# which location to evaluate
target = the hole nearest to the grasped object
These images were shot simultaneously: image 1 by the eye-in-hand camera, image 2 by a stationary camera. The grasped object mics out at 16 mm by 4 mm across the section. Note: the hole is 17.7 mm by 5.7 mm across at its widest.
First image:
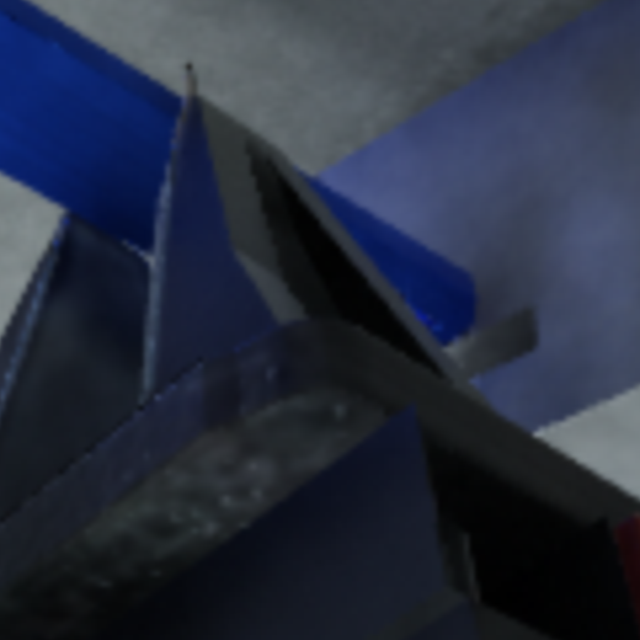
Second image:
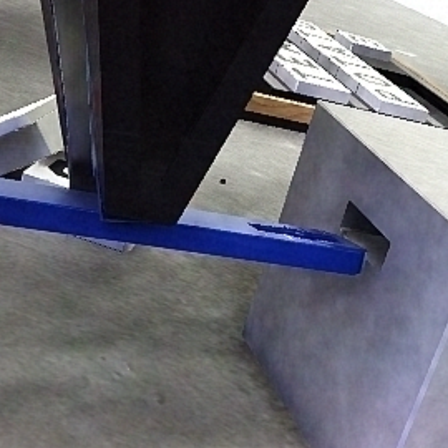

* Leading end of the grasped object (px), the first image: x=439, y=335
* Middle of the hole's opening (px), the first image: x=474, y=355
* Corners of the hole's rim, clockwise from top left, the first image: x=416, y=362, x=535, y=303, x=537, y=348, x=416, y=405
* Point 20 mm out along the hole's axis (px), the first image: x=344, y=283
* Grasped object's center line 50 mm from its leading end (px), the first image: x=83, y=130
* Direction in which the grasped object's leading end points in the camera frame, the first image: [0.69, 0.48, 0.54]
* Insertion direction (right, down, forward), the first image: [0.70, 0.48, 0.54]
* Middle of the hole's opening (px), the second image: x=363, y=235
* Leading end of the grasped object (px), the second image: x=352, y=254
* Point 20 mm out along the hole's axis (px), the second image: x=257, y=218
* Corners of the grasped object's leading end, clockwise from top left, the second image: x=338, y=234, x=372, y=252, x=366, y=275, x=333, y=256
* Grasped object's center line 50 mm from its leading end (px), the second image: x=52, y=208
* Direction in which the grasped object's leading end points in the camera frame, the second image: [0.86, 0.10, 0.50]
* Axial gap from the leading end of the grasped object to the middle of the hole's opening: 0.0026 m
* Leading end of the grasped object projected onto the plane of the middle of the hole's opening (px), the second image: x=365, y=256
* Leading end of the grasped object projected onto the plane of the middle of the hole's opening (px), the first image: x=455, y=344

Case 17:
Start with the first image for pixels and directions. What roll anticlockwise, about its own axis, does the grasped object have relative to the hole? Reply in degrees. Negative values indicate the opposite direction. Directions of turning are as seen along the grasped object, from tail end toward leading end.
12

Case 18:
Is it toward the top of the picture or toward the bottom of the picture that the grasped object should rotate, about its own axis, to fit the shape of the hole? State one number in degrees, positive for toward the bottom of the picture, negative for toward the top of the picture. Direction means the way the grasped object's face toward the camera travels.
12

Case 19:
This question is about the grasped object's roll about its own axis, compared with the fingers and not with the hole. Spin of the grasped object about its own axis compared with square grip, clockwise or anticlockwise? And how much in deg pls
Clockwise, 2 degrees

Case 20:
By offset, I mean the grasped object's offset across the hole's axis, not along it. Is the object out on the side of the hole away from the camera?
Yes

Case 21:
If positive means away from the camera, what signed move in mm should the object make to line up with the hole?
-3.8 mm
